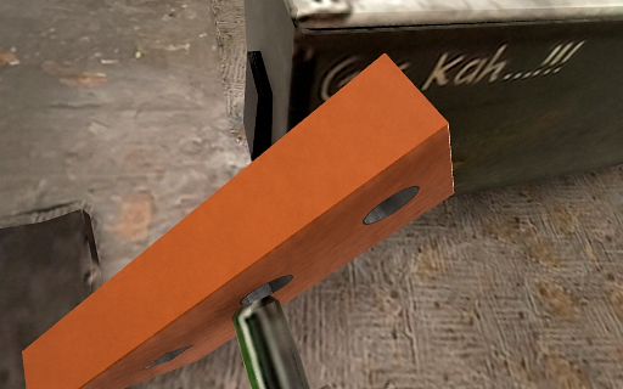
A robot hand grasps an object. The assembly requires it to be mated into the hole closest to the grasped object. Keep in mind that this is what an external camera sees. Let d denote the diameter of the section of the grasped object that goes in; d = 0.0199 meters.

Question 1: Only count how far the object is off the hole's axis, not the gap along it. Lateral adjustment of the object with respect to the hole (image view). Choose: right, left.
Right
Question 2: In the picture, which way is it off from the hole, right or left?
left
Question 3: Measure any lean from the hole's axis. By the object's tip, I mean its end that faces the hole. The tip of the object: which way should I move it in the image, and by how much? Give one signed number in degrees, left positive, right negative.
5°
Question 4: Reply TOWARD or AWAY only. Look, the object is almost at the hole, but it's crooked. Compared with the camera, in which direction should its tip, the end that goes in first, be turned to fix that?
AWAY
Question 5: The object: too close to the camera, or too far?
Too close
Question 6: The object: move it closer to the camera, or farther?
Farther
